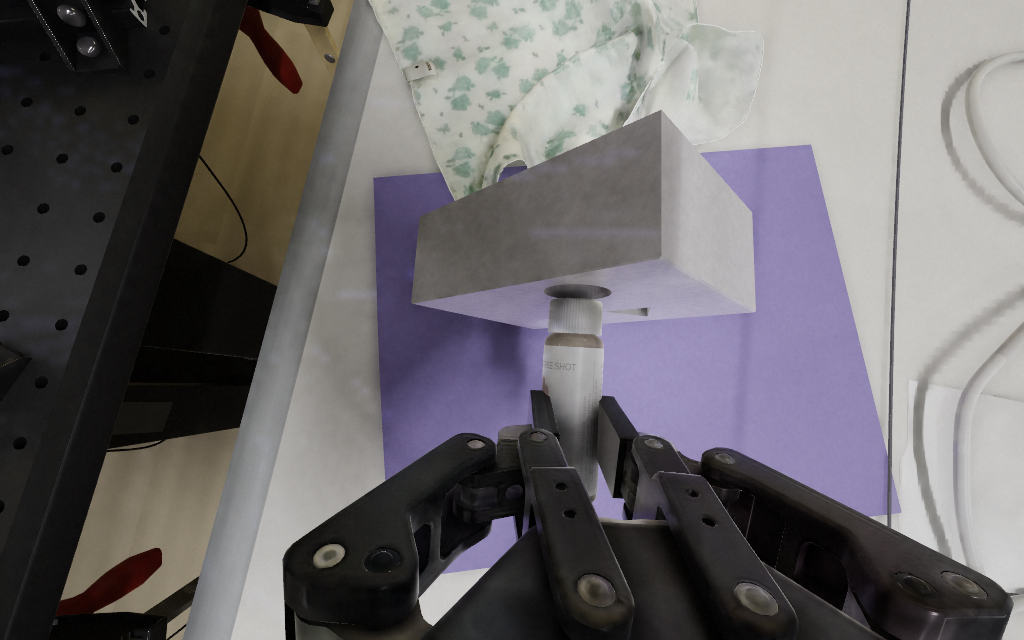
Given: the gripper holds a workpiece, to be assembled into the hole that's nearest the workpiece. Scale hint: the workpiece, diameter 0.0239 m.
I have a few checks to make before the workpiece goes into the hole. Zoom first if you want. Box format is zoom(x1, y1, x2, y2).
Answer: zoom(450, 210, 770, 530)
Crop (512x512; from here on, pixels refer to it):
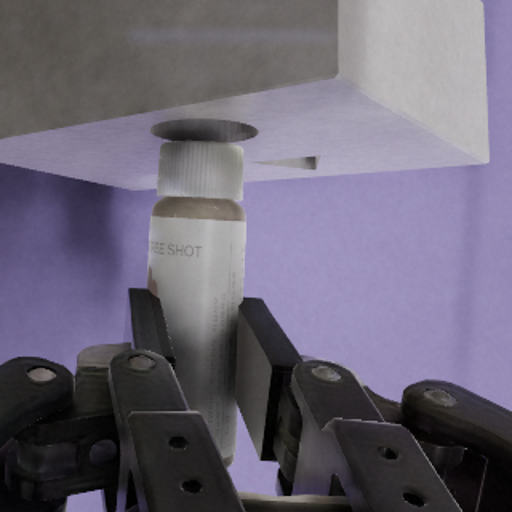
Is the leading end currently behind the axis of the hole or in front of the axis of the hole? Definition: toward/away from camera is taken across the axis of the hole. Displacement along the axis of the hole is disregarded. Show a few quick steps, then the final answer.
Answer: Leading end at [201, 145], hole at [203, 132]
Gap along the axis ≈ 2.7 mm
Pushed straight in, it lands at [202, 134]
Its miss has a component of 2.5 px away from the viewer
Scale that way ≈ 0.91 px/mm
Offset = 2.5 / 0.91 = 2.7 mm
=> Behind
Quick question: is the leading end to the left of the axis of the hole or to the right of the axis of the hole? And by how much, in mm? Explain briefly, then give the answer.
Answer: Leading end at [201, 145], hole at [203, 132]
Gap along the axis ≈ 2.7 mm
Pushed straight in, it lands at [202, 134]
Its miss has a component of 1.3 px to the left
Scale that way ≈ 4.01 px/mm
Offset = 1.3 / 4.01 = 0.3 mm
=> Left, 0.3 mm
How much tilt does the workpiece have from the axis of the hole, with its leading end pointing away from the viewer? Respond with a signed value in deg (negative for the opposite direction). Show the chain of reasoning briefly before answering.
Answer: If it were straight, the workpiece would be seen about 78° from end-on
It's seen about 84° from end-on
Its tail end leans 84 - 78 = 6° away from the viewer, so its leading end points toward the viewer
=> -6
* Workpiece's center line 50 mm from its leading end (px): [191, 344]
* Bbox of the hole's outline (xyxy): [149, 118, 258, 143]
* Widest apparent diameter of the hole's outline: 109 px
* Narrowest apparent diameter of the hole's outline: 25 px
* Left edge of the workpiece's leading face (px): [160, 143]
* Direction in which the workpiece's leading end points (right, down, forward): [0.06, -1.00, 0.05]
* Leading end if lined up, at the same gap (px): [203, 142]
